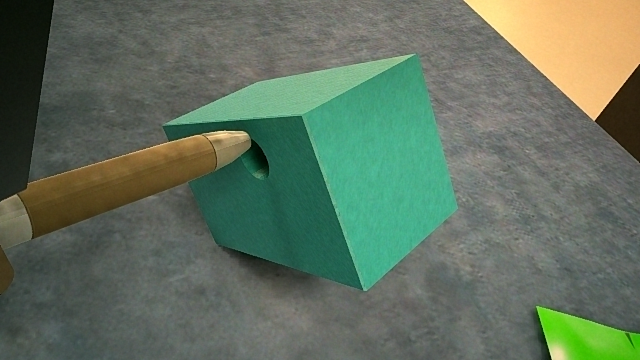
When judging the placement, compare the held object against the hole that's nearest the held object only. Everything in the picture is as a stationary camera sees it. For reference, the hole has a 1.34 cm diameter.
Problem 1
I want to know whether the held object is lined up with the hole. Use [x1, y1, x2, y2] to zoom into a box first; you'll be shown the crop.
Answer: [100, 10, 330, 240]
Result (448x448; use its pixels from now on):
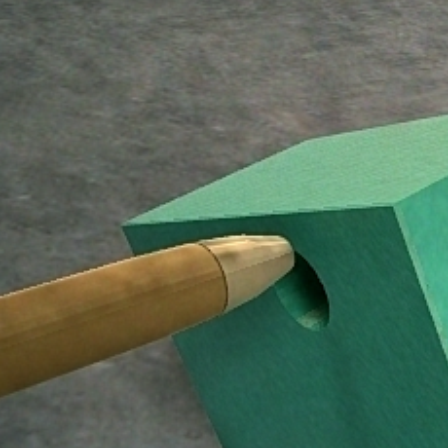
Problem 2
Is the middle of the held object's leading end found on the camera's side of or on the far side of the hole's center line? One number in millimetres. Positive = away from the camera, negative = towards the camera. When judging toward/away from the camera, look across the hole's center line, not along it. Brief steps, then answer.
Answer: Leading end at (285, 253), hole at (298, 288)
Gap along the axis ≈ 3.1 mm
Pushed straight in, it lands at (302, 243)
Its miss has a component of 25.6 px towards the camera
Scale that way ≈ 3.49 px/mm
Offset = 25.6 / 3.49 = 7.3 mm
So: -7.3
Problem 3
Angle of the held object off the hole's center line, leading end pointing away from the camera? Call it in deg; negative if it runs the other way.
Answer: 9
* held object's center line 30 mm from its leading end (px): (83, 319)
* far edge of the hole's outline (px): (279, 298)
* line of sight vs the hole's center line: 62°
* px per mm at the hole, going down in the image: 7.0
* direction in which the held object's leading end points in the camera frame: [0.65, -0.31, 0.69]
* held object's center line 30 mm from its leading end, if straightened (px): (85, 358)
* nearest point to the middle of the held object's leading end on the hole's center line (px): (281, 298)
